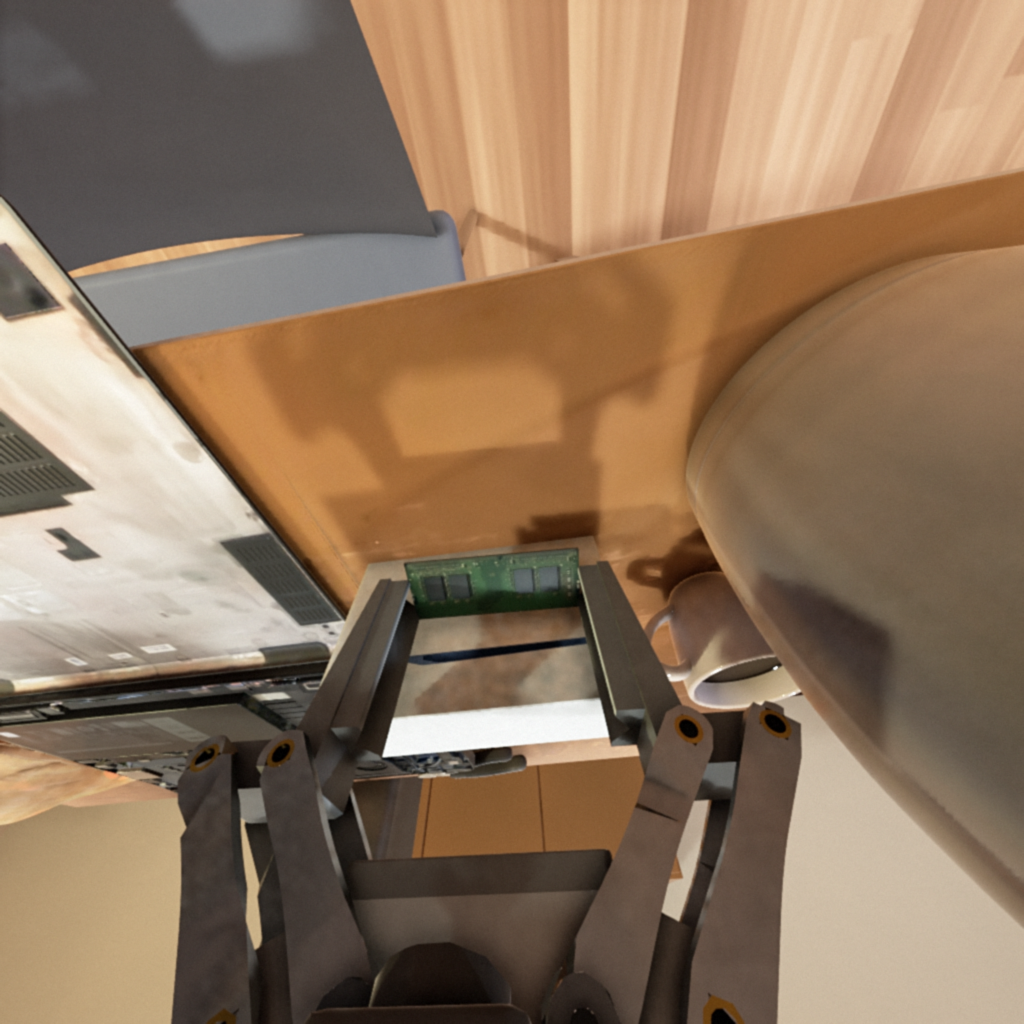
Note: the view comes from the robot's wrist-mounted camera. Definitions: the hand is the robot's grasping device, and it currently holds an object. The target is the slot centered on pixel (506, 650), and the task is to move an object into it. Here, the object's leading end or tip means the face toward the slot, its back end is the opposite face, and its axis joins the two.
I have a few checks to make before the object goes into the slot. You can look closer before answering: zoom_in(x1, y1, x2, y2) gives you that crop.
zoom_in(330, 430, 660, 760)
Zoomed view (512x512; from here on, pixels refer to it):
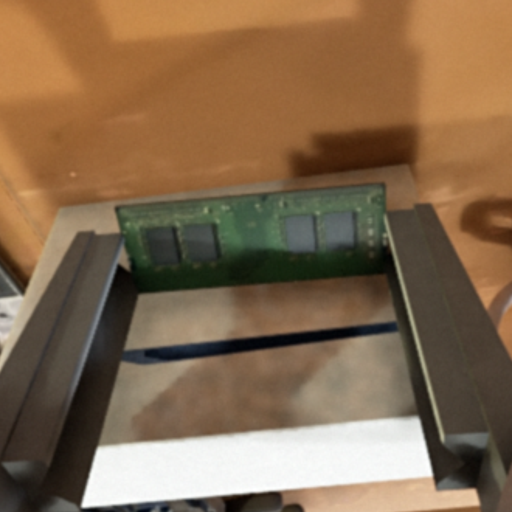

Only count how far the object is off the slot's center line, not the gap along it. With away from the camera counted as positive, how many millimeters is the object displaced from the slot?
11.9 mm

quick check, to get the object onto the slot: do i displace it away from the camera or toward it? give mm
toward the camera, 11.9 mm

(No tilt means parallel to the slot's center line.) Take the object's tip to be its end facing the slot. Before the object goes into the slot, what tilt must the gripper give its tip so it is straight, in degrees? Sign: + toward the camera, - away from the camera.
-16°

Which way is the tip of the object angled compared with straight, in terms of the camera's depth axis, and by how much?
Toward the camera, 16°

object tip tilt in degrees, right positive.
-7

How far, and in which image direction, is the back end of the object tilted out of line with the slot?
7° to the right

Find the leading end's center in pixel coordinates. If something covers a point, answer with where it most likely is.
(261, 283)

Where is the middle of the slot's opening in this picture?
(273, 342)

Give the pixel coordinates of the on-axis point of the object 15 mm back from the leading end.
(254, 238)

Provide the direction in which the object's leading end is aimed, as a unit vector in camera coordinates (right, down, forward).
[0.10, 0.92, 0.38]

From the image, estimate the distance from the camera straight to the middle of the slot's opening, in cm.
15.3 cm

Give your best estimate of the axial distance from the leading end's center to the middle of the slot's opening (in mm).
10.6

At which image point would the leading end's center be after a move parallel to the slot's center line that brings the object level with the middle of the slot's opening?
(267, 304)

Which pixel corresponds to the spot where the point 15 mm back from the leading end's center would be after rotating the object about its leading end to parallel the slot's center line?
(251, 250)
